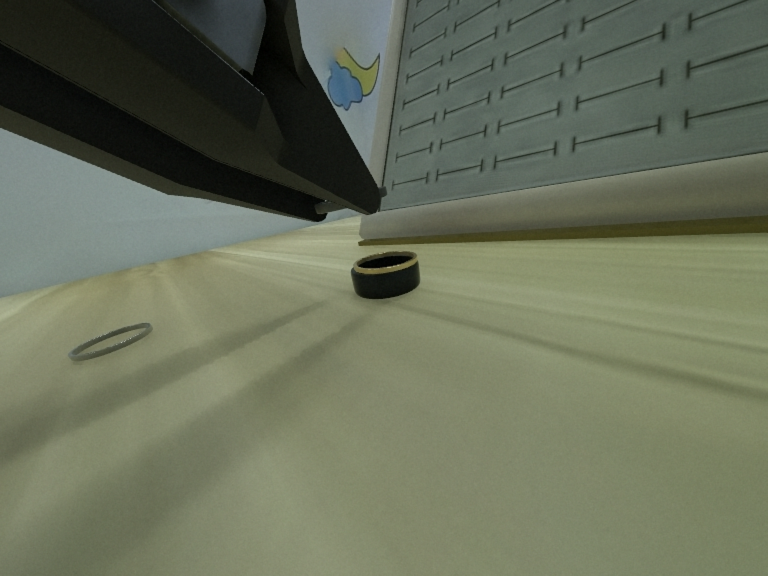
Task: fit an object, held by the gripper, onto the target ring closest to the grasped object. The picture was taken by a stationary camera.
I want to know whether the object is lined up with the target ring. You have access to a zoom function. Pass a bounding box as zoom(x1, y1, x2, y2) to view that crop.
zoom(300, 180, 480, 360)
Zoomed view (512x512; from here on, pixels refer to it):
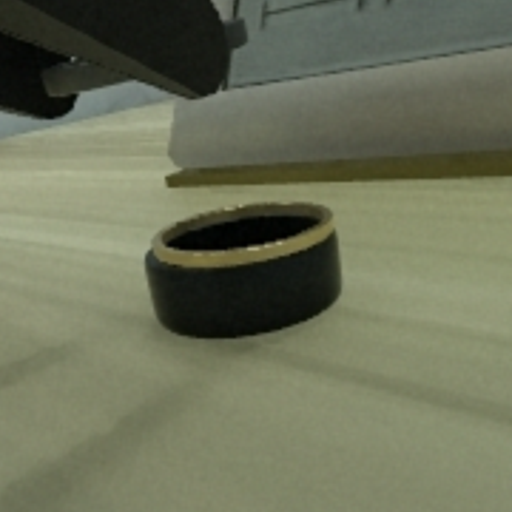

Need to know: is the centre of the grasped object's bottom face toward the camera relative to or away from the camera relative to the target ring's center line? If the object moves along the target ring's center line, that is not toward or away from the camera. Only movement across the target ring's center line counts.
toward

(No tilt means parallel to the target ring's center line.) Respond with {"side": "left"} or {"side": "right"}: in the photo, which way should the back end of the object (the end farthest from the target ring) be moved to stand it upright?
{"side": "right"}

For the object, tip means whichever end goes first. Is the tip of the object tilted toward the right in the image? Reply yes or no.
yes
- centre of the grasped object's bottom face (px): (149, 68)
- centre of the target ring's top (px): (241, 223)
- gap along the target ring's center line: 1.85 cm
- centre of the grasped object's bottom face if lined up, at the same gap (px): (213, 56)
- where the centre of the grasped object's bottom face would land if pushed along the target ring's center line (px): (184, 242)
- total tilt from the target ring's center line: 6 deg
